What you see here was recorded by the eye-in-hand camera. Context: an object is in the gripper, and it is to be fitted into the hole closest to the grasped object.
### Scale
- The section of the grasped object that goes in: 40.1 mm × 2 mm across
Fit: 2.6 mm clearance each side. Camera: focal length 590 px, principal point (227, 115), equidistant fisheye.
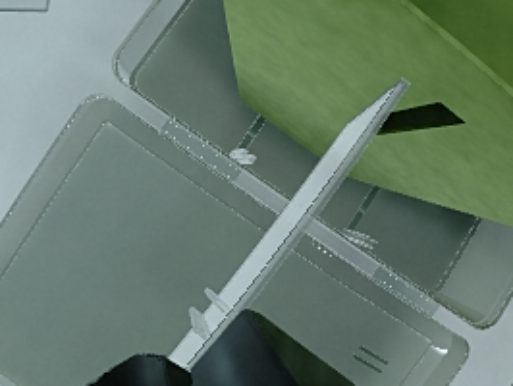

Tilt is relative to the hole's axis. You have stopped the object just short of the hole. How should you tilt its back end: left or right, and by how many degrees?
Right, 3°
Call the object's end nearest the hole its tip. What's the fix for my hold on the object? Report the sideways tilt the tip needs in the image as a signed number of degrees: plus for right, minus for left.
-3°
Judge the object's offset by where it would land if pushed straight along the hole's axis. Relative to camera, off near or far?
Near
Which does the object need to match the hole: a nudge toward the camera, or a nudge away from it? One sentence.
It needs a nudge away from the camera.
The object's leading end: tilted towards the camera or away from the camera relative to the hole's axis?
Away
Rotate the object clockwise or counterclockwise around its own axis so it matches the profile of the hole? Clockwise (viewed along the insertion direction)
Clockwise
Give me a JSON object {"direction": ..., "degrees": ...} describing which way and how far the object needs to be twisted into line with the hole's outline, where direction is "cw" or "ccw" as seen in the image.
{"direction": "cw", "degrees": 8}
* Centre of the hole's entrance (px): (403, 121)
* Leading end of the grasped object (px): (372, 107)
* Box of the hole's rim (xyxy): [356, 101, 466, 135]
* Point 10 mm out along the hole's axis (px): (381, 157)
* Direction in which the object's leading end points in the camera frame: [0.61, -0.76, 0.23]
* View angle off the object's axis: 67°
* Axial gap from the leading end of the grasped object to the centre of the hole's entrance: 3.3 mm
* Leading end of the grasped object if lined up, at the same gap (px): (396, 133)
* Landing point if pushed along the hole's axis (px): (380, 94)
